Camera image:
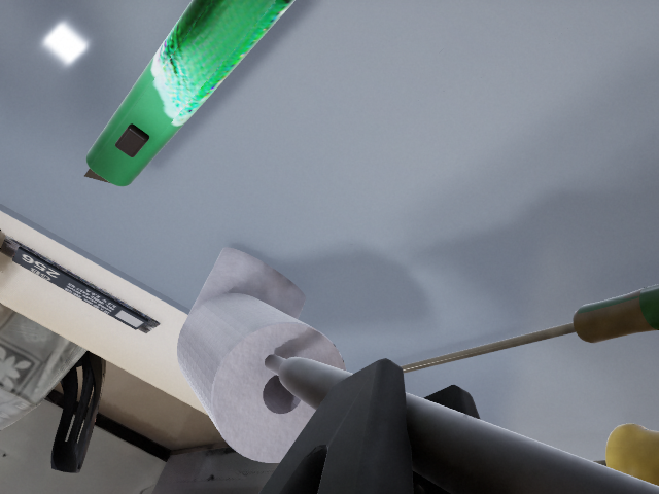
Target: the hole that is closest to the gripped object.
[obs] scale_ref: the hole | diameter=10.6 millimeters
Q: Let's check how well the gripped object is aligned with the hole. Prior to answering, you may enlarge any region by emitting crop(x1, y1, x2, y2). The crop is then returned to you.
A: crop(180, 280, 350, 450)
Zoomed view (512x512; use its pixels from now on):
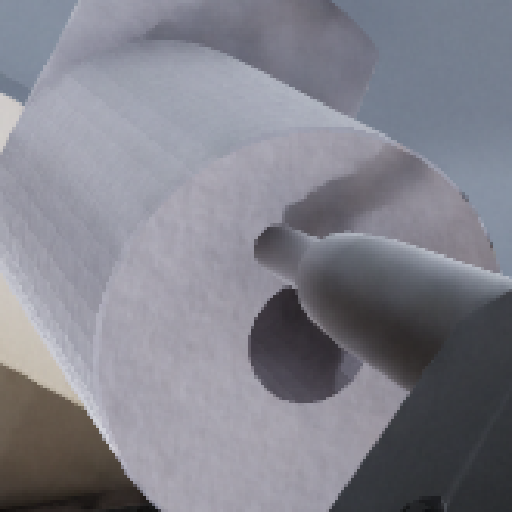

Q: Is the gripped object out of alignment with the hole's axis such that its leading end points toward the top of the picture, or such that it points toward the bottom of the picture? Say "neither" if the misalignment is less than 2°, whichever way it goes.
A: down

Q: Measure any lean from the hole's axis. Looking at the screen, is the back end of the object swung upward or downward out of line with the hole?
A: upward

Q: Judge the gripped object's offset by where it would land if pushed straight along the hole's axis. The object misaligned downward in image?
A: No

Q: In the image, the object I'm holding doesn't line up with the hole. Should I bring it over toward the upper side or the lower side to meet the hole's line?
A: lower

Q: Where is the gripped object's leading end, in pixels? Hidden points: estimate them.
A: [277, 248]

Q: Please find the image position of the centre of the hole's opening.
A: [309, 341]

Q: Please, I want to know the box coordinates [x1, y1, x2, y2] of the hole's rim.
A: [249, 279, 369, 404]

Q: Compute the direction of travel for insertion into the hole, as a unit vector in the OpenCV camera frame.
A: [-0.36, -0.06, 0.93]

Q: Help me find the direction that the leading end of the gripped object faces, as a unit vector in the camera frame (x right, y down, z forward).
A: [-0.35, 0.04, 0.94]

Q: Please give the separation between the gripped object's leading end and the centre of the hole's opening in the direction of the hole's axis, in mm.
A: 3.1

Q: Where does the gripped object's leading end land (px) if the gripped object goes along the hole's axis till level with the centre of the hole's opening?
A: [267, 240]

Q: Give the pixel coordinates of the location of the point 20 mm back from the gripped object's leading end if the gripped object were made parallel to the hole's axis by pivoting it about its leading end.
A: [354, 310]
